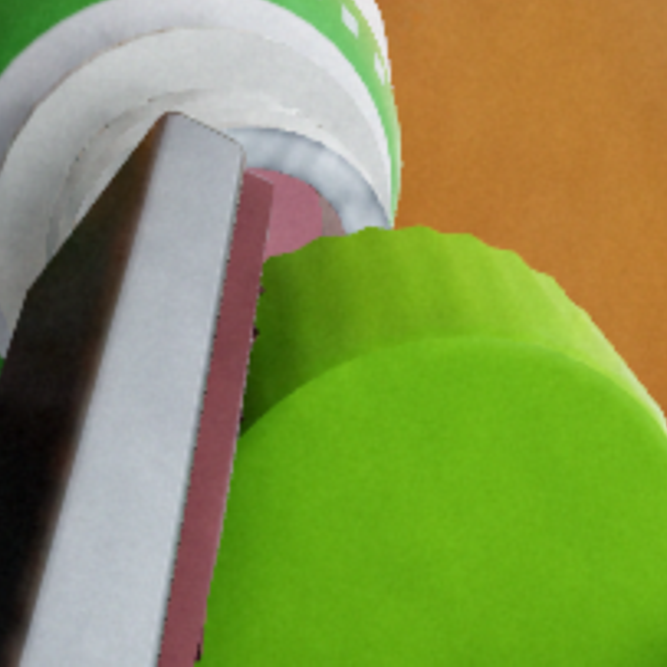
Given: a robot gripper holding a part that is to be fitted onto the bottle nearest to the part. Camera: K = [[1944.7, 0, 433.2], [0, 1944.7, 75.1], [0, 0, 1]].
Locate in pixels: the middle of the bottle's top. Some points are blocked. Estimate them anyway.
(242, 285)
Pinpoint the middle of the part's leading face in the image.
(381, 471)
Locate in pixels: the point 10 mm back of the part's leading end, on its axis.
(417, 546)
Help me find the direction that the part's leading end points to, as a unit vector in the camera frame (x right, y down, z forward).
[-0.23, -0.23, 0.95]
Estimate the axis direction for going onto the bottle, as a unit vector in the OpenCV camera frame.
[-0.35, -0.22, 0.91]
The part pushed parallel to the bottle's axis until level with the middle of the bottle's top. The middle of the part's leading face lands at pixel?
(241, 296)
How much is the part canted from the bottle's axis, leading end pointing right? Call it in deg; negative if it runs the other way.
7
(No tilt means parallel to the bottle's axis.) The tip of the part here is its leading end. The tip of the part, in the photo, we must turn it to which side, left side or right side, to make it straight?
left
